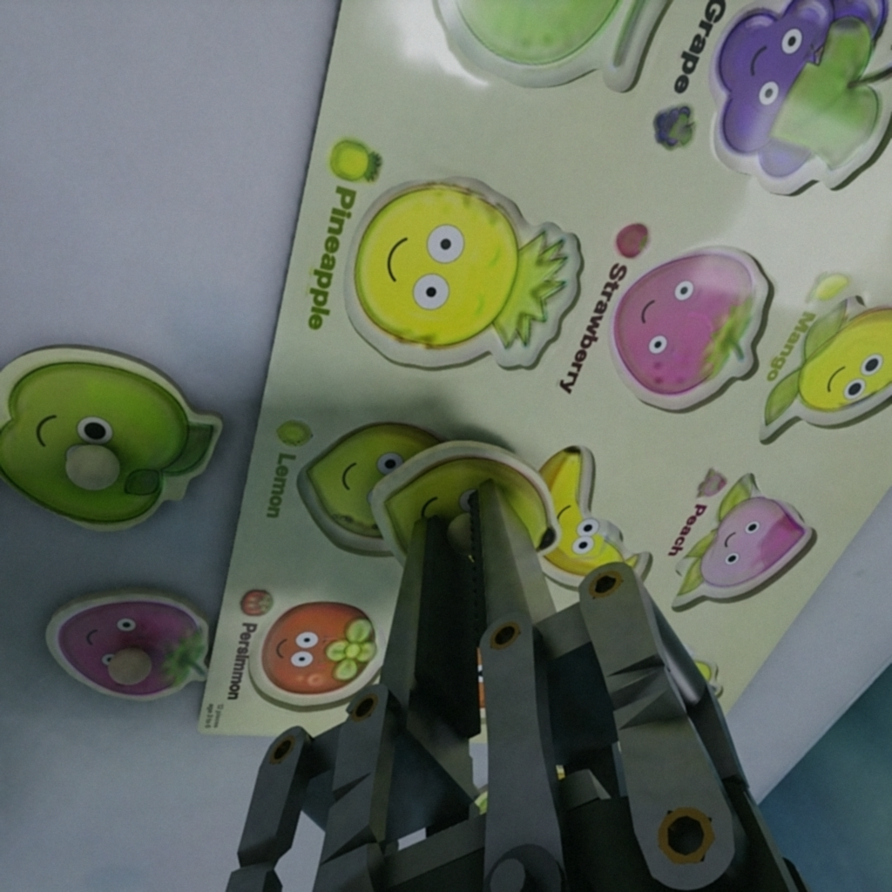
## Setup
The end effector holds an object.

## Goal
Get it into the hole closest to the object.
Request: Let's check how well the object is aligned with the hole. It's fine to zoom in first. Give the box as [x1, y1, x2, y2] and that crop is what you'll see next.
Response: [190, 170, 690, 670]
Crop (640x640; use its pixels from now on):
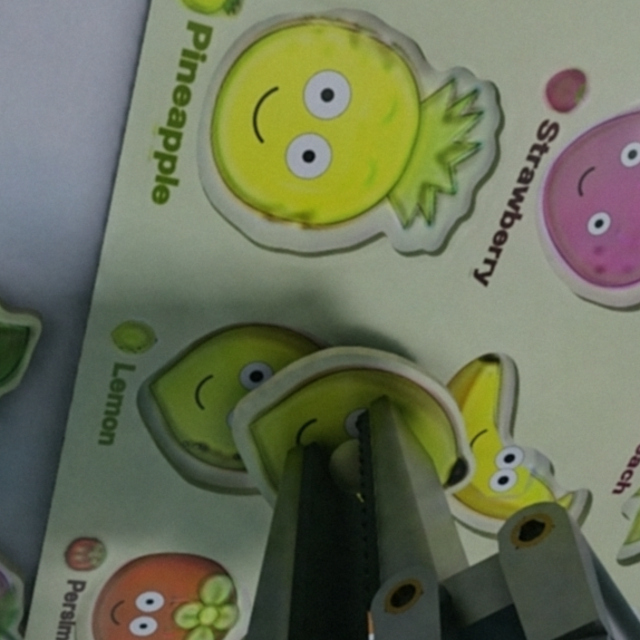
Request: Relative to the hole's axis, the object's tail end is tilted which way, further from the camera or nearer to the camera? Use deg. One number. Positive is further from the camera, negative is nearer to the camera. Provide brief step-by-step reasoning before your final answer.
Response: Leading end at [355, 442]
10 mm back along its center line: [358, 467]
If it were straight, that would be at [364, 469]
The difference has a component of 2.7 px nearer to the camera
At about 3.5 px/mm, that's 2.7 / 3.5 = 0.8 mm
Its tail end leans asin(0.8 / 10) = 5° that way, so its leading end points further from the camera
Final answer: -5
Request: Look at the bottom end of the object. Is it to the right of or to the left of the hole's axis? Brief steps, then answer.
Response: Leading end at [355, 442], hole at [259, 415]
Gap along the axis ≈ 16.0 mm
Pushed straight in, it lands at [341, 403]
Its miss has a component of 82.3 px to the right
Scale that way ≈ 4.1 px/mm
Offset = 82.3 / 4.1 = 20.1 mm
Final answer: right
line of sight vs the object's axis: 35°
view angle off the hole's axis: 35°
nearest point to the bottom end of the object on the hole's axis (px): [267, 455]
